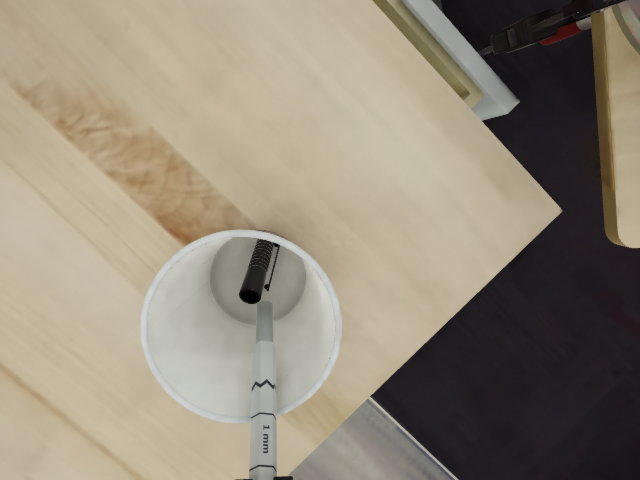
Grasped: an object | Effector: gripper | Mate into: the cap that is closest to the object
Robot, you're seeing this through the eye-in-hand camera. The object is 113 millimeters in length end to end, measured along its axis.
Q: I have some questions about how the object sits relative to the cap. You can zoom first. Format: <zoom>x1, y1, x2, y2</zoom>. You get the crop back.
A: <zoom>210, 270, 310, 370</zoom>
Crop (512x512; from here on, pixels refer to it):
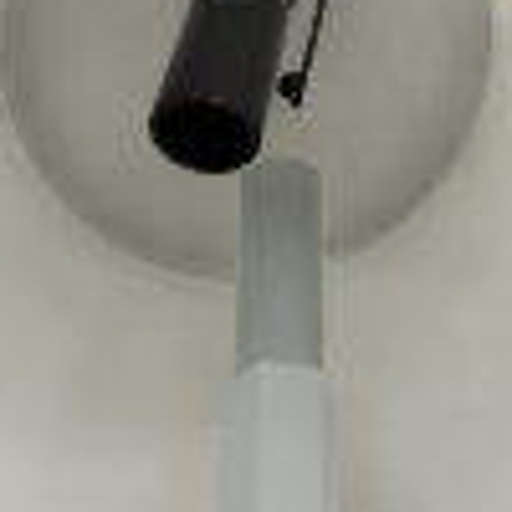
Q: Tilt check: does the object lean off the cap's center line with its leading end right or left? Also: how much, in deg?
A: 10.1° left
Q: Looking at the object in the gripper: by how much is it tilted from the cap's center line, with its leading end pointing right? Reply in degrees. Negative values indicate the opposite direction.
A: -10.1
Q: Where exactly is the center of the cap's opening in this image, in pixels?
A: (204, 136)
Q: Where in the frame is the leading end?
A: (281, 186)
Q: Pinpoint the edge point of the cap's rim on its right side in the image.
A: (251, 148)
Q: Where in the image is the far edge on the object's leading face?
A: (273, 214)
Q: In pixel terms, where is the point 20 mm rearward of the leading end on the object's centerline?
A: (279, 340)
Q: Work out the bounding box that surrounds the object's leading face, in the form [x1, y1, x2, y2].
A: [238, 157, 324, 214]
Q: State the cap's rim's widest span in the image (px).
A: 97
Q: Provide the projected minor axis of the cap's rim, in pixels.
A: 64
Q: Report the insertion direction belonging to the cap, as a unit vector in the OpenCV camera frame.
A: [0.10, -0.64, 0.76]
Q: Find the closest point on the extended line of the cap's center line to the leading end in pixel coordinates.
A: (191, 179)
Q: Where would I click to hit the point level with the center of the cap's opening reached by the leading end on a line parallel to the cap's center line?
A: (292, 143)
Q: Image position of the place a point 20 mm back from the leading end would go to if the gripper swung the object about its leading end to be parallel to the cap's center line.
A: (243, 338)
